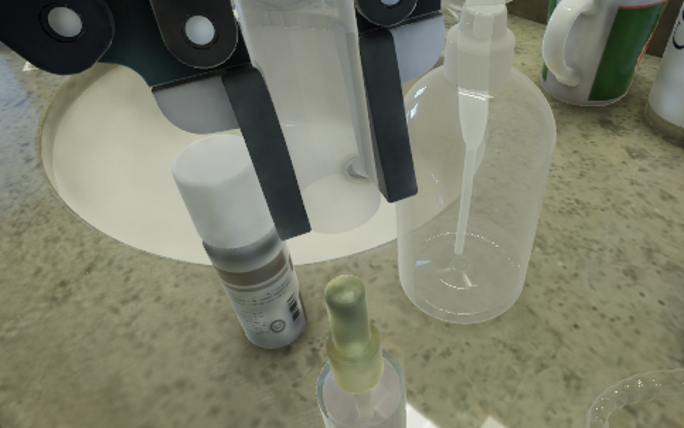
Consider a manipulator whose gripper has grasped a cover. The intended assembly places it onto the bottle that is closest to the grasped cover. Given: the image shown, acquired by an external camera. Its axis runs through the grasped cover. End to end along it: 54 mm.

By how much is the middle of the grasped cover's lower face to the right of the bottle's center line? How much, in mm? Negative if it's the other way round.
2.3
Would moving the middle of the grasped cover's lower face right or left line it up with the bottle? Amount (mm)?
left, 2.3 mm
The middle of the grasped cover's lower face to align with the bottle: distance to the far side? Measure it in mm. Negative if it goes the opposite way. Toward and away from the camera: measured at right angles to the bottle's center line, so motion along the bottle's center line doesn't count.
-2.6
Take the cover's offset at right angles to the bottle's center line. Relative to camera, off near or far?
Far
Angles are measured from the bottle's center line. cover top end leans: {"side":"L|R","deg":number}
{"side":"L","deg":2}
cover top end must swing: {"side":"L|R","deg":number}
{"side":"R","deg":2}
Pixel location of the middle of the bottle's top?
[344, 289]
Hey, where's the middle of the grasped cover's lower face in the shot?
[338, 202]
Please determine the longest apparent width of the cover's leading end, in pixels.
87 px
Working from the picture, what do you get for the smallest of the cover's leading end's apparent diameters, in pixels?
58 px
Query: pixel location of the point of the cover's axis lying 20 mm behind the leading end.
[323, 135]
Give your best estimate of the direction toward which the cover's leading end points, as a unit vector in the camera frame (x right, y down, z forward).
[0.08, 0.69, 0.72]
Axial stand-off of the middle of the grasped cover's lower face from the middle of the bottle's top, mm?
31.7 mm
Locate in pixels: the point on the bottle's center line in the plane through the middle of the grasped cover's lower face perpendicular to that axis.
[329, 210]
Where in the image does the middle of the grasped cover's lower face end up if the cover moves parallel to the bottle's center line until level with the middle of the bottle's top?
[351, 281]
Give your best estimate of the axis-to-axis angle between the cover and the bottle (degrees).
2°
